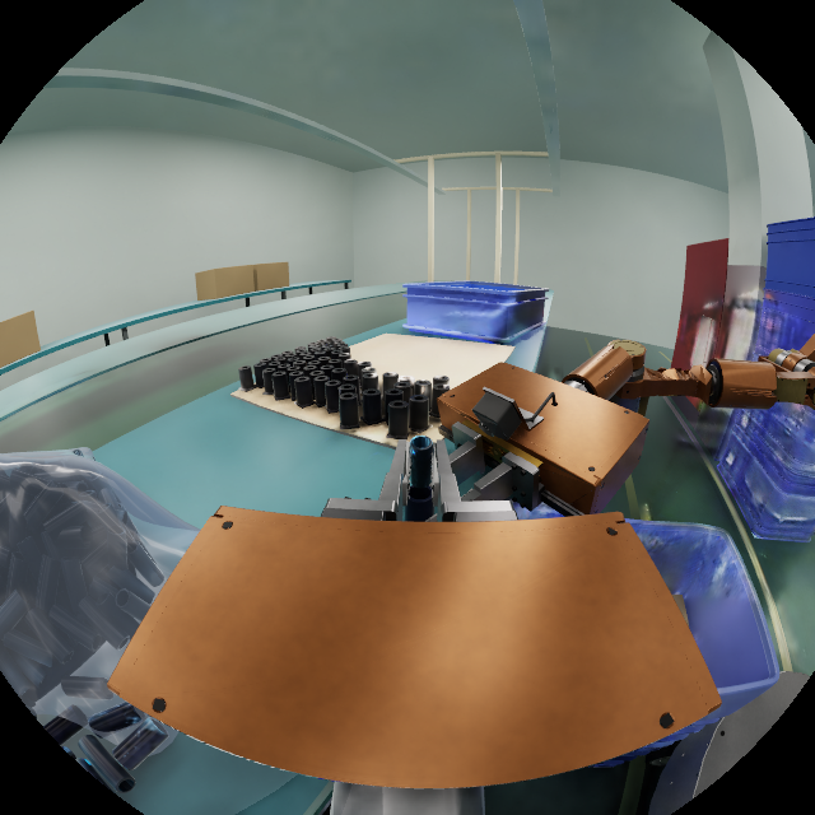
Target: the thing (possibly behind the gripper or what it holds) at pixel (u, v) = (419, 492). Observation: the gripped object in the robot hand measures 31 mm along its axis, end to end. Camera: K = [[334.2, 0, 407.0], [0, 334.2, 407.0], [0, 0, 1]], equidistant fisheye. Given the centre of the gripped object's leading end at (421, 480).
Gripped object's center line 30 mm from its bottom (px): (421, 443)
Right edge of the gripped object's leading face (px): (431, 481)
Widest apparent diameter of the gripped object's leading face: 21 px
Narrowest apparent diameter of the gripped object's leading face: 15 px
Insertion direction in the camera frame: [0.00, 0.91, 0.41]
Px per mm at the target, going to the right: 1.6
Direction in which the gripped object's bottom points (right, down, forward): [0.02, 0.82, 0.57]
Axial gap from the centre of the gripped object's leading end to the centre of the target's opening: 9 mm
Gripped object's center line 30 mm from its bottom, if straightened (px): (422, 437)
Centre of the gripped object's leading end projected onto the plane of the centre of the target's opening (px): (420, 492)
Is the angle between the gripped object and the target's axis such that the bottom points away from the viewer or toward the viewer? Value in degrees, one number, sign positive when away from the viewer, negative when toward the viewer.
11
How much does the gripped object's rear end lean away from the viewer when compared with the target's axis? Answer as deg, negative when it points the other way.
-11
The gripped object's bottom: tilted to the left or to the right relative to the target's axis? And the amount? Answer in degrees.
Right, 1 degree
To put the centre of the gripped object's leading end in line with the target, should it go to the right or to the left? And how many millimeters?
0 mm
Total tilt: 11 degrees
